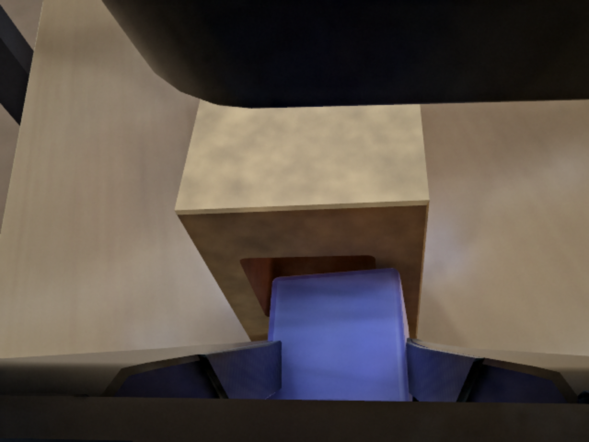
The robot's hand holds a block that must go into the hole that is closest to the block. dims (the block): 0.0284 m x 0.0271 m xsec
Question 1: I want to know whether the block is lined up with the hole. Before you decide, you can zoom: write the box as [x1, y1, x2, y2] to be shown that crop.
[170, 102, 510, 442]
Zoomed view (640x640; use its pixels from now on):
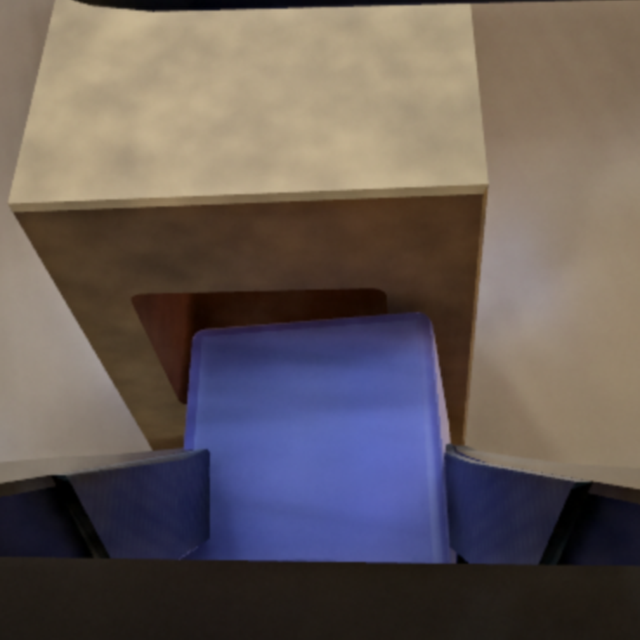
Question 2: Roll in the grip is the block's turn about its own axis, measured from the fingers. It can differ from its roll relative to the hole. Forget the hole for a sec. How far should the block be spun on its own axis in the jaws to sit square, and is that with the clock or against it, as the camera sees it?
9 degrees with the clock
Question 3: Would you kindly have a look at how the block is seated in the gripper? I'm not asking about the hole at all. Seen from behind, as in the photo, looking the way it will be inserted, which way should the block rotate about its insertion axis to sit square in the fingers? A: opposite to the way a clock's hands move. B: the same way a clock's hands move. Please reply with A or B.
B
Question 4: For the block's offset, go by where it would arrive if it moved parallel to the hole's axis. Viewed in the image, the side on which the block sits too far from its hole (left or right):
Right
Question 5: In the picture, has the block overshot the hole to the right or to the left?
It has overshot to the right.
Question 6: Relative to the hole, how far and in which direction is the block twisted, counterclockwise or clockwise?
It's twisted 5° counterclockwise.
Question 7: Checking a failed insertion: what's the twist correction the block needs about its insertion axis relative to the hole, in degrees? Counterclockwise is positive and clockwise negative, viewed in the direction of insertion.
-5°
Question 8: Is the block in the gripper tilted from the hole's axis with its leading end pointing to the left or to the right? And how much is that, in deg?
Left, 1 degree
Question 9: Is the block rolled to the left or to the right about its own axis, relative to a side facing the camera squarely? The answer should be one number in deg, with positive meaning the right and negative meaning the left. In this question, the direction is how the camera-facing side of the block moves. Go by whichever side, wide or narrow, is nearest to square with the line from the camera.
-9
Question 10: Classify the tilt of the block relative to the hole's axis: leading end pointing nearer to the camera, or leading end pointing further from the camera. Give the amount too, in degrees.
Further, 1 degree
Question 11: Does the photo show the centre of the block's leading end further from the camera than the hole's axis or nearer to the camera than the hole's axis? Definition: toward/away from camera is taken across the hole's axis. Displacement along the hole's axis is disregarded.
Further
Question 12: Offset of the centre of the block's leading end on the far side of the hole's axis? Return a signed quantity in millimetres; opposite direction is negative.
+3.3
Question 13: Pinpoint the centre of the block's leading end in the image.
[327, 373]
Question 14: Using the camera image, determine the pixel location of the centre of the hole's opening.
[271, 353]
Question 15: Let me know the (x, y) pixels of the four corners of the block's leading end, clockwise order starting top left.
[189, 325], [430, 305], [448, 416], [246, 427]
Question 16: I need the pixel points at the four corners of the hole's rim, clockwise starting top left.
[127, 294], [386, 287], [393, 404], [180, 405]
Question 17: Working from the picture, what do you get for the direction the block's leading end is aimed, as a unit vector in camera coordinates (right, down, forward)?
[0.05, -0.81, 0.58]
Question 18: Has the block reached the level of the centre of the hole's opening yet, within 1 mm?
Yes
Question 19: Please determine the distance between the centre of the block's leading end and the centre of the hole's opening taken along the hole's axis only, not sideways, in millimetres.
0.8 mm
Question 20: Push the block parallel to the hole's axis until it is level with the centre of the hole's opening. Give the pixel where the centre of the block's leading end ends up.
[327, 367]
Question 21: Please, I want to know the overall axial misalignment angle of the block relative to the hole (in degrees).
2 degrees
